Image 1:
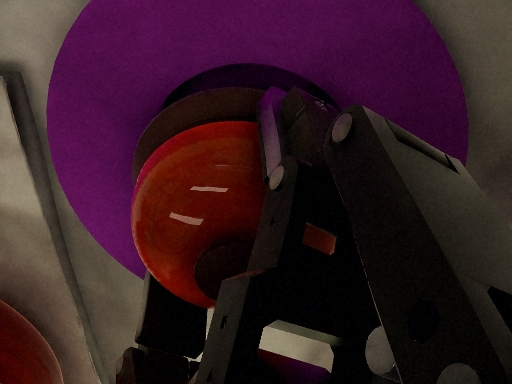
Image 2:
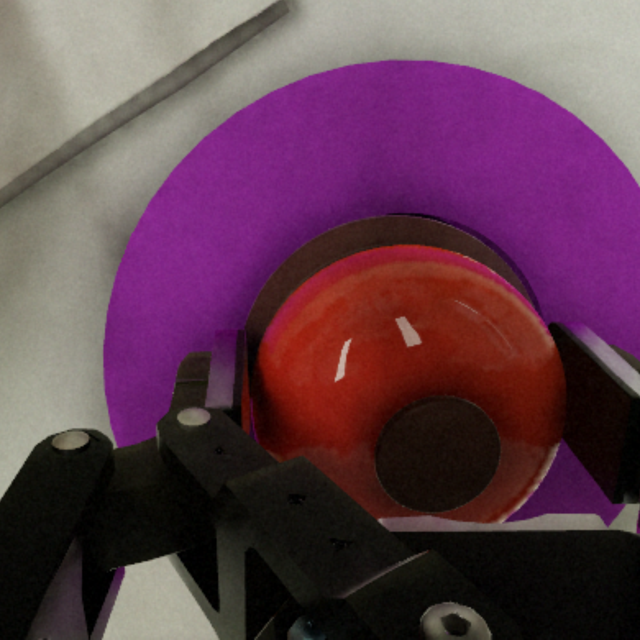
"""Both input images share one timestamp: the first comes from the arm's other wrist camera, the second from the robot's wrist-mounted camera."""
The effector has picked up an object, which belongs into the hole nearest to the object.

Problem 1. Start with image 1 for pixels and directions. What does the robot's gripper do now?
Swing the object's back end 5° left and 4° towards the camera, pivoting on its leading end. Move the object 2.8 mm right and 4.0 mm towards the camera. Then slide it straight in.
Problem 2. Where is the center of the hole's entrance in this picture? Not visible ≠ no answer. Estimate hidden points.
(250, 168)
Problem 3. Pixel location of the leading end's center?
(239, 182)
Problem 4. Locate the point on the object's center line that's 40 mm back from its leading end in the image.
(232, 267)
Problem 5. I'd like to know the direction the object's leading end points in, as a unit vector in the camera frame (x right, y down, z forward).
[0.02, -0.60, 0.80]
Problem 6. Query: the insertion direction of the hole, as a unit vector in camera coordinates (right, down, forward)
[0.09, -0.52, 0.85]
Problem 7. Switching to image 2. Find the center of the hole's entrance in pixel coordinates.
(402, 364)
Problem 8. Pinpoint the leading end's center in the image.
(386, 364)
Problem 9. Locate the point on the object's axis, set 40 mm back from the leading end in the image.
(430, 444)
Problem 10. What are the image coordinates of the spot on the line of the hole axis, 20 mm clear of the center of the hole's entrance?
(426, 388)
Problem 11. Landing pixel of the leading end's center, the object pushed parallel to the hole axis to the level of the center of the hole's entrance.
(382, 360)
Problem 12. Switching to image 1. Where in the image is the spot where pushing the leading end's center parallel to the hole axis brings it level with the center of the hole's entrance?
(240, 176)
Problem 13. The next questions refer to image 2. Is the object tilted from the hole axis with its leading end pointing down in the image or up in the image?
up
